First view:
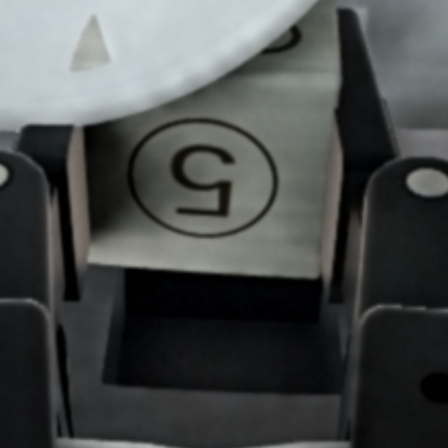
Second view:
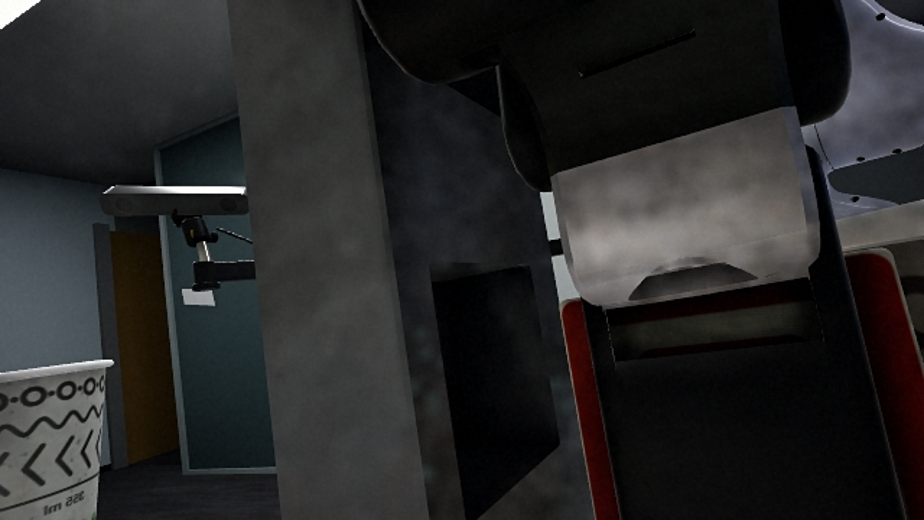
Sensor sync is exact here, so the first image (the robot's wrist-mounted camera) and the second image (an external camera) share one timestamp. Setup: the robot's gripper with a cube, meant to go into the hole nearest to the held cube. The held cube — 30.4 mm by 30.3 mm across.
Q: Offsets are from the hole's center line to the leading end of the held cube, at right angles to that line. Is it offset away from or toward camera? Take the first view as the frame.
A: Away
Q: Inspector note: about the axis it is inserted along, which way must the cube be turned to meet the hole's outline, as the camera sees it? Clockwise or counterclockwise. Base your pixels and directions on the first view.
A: counterclockwise
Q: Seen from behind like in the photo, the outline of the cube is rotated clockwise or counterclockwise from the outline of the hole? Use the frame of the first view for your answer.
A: clockwise
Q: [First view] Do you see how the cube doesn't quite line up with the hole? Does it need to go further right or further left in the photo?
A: It needs to go further right.
